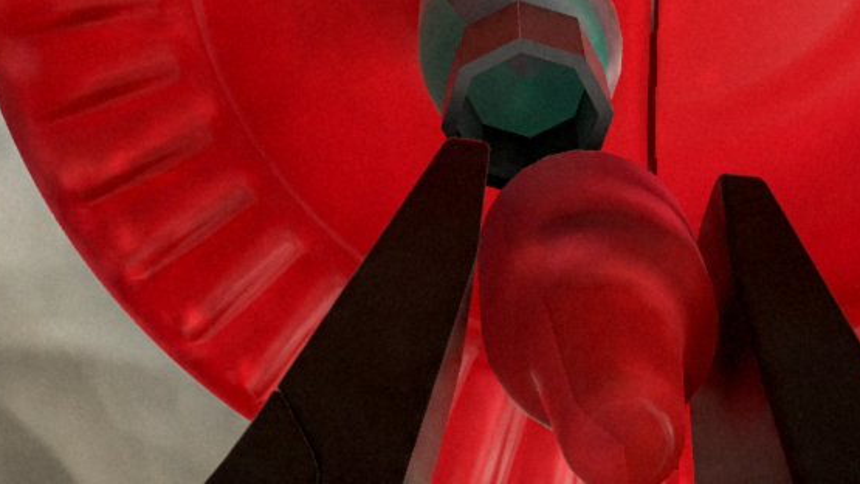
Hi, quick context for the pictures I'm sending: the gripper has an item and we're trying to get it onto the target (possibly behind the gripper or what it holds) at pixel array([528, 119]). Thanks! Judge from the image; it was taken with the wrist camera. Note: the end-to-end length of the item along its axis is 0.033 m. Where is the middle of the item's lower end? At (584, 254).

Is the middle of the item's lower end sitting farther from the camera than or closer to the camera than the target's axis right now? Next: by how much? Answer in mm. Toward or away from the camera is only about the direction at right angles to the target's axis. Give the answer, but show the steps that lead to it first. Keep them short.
Leading end at (584, 254), target at (528, 119)
Gap along the axis ≈ 8.6 mm
Pushed straight on, it lands at (579, 216)
Its miss has a component of 101.2 px farther from the camera
Scale that way ≈ 9.2 px/mm
Offset = 101.2 / 9.2 = 11.0 mm
So: 11.0 mm farther
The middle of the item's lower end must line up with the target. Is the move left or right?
left
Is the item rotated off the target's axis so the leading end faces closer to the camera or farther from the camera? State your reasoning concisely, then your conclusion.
If it were straight, the item would be seen about 27° from end-on
It's seen about 23° from end-on
Its back end leans 27 - 23 = 4° closer to the camera, so its leading end points farther from the camera
So: farther
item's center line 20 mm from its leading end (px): (596, 353)
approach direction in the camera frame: [0.03, -0.38, 0.92]
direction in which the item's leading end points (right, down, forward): [0.05, -0.32, 0.95]
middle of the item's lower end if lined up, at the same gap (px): (530, 153)
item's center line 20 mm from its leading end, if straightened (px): (600, 367)
